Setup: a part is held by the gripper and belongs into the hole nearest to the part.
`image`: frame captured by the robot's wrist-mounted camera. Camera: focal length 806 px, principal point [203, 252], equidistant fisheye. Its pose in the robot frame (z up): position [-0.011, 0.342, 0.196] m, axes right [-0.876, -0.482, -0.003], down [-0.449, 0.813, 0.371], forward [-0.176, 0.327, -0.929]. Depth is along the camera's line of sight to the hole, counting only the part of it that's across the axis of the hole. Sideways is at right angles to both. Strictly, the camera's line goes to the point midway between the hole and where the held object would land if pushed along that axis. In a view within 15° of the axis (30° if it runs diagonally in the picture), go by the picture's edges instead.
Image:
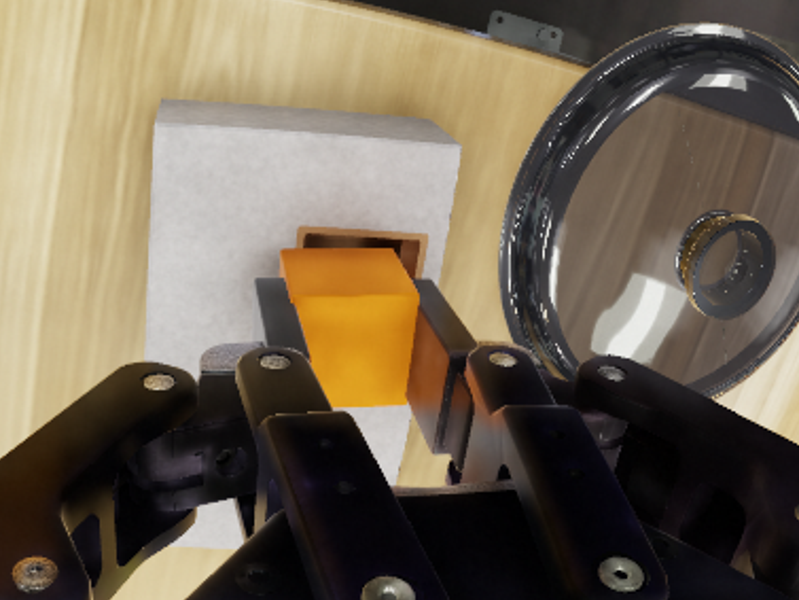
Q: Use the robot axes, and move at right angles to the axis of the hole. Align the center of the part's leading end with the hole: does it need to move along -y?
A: Yes
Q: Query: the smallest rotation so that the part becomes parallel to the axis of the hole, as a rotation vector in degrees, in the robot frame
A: [0, 0, 0]
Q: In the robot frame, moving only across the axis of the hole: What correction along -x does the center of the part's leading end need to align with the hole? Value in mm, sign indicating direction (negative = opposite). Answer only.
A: 3.9
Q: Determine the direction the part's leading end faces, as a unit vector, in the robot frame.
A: [0.00, 0.01, -1.00]
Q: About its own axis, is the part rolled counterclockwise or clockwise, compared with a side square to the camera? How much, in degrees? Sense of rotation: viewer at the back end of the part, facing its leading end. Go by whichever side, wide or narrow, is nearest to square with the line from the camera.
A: 21 deg clockwise
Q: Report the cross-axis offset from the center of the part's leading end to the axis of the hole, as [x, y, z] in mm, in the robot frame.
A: [-3.9, -3.8, 0.0]
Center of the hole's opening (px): [355, 292]
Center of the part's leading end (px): [333, 300]
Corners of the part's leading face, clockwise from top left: [279, 247], [393, 246], [383, 349], [276, 351]
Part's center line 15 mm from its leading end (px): [344, 329]
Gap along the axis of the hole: 1.2 mm
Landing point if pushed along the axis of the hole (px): [333, 298]
